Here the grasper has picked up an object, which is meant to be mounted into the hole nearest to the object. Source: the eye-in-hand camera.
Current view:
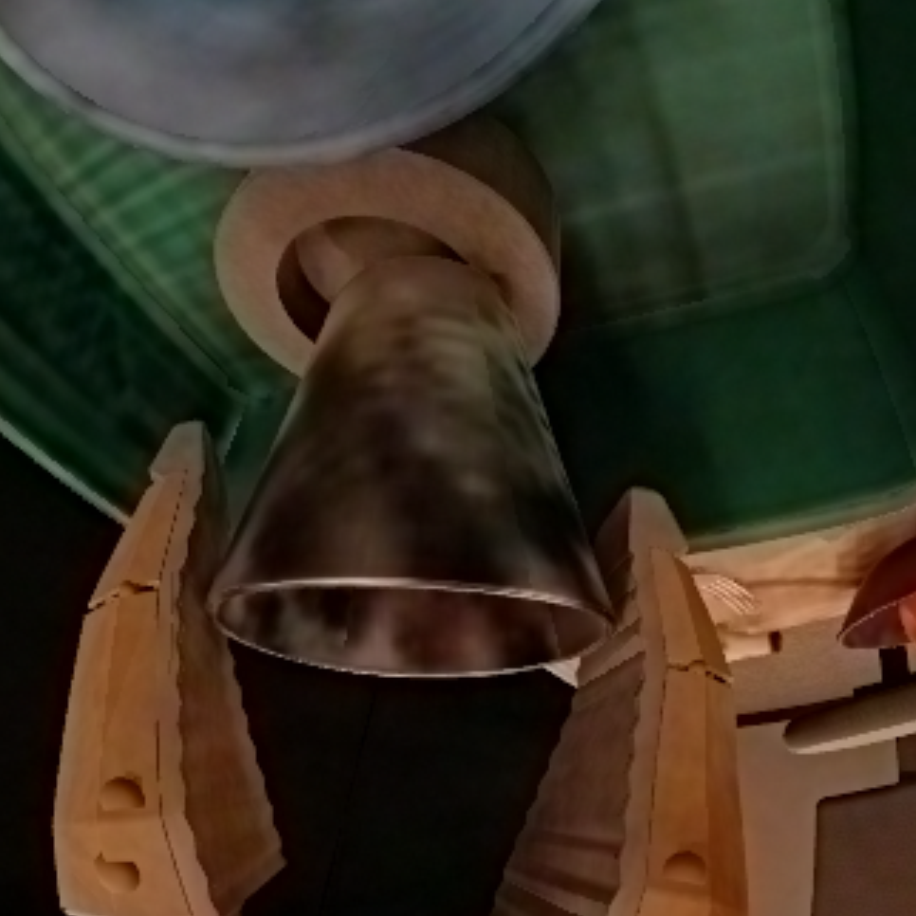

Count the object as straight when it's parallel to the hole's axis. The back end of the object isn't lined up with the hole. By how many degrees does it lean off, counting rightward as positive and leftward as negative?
+7°

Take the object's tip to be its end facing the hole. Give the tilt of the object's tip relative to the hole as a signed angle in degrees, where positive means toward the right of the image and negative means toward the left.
-7°

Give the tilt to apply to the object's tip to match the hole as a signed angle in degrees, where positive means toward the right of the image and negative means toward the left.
+7°

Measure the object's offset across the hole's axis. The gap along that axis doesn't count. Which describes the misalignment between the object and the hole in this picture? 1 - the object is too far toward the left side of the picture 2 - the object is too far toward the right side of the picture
2

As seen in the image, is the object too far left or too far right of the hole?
Too far right
